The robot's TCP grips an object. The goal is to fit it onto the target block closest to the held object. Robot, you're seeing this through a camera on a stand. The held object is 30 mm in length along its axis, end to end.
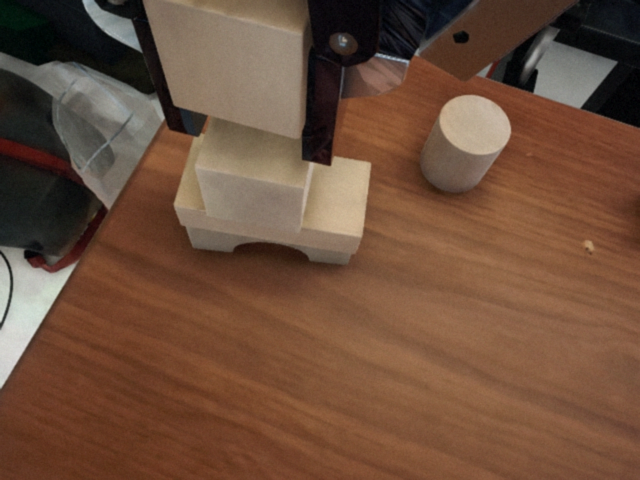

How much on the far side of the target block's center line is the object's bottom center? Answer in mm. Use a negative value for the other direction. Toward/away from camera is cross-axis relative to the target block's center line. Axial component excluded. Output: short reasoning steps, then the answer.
Bottom at [256, 76], target block at [261, 132]
Gap along the axis ≈ 23.4 mm
Pushed straight on, it lands at [259, 136]
Its miss has a component of 4.5 px toward the camera
Scale that way ≈ 3.07 px/mm
Offset = 4.5 / 3.07 = 1.5 mm
Answer: -1.5

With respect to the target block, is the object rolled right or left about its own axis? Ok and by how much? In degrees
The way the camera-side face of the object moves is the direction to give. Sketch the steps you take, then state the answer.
Across its bottom, its midline runs from [196, 60] to [317, 92]
Matched to the target block, that would run from [194, 65] to [318, 87]
So it's rolled about 6° left
Answer: left, 6 degrees

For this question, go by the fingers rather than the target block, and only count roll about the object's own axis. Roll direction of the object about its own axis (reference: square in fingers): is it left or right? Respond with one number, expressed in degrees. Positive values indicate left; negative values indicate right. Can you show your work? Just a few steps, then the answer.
Across its bottom, its midline runs from [196, 60] to [317, 92]
Square in the fingers, that would run from [195, 62] to [318, 90]
So it's rolled about 3° left
Answer: +3

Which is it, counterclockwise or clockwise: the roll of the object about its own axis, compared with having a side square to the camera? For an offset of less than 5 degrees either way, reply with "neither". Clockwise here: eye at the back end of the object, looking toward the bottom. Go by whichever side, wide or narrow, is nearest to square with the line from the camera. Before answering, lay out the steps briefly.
Across its bottom, its midline runs from [196, 60] to [317, 92]
Square to the camera, that would run from [192, 78] to [319, 73]
So it's rolled about 22° clockwise
Answer: clockwise

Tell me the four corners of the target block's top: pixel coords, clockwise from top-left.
[221, 80], [323, 99], [304, 188], [192, 166]

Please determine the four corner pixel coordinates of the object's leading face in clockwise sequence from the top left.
[218, 18], [333, 48], [299, 141], [172, 107]

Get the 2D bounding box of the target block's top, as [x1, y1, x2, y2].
[192, 80, 323, 188]

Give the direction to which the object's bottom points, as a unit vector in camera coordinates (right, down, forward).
[-0.06, 0.43, 0.90]

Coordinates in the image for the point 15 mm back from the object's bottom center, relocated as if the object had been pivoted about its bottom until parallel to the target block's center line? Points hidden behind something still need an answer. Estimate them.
[254, 25]
